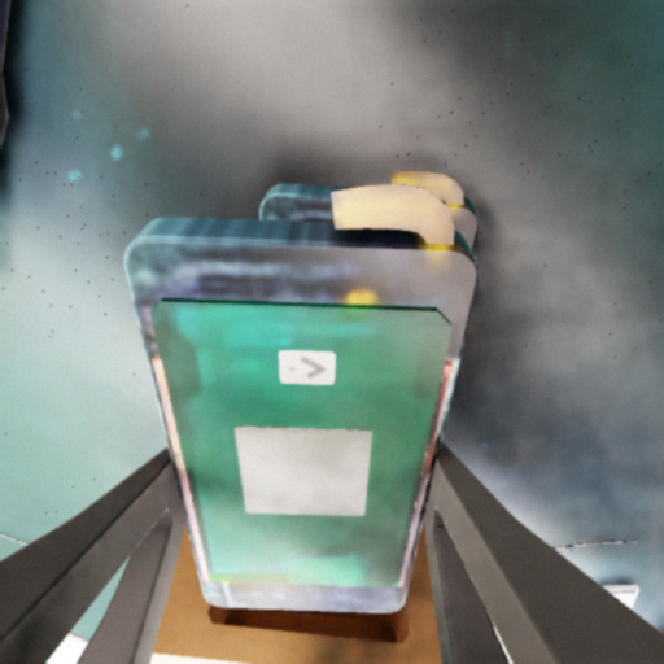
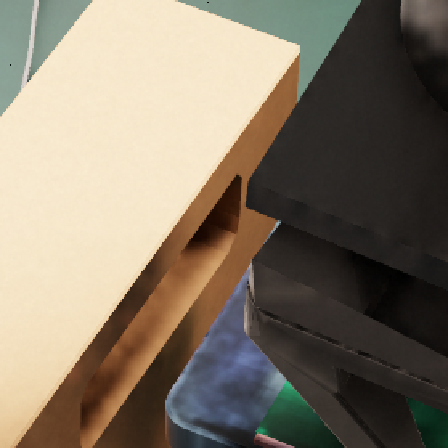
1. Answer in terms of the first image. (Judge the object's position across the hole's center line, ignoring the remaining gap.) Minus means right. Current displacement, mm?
1 mm
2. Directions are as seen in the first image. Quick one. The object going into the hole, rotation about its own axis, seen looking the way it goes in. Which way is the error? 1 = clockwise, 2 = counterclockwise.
2
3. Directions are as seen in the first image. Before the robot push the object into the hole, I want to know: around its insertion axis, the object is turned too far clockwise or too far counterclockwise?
Too far counterclockwise
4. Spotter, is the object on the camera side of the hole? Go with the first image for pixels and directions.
Yes
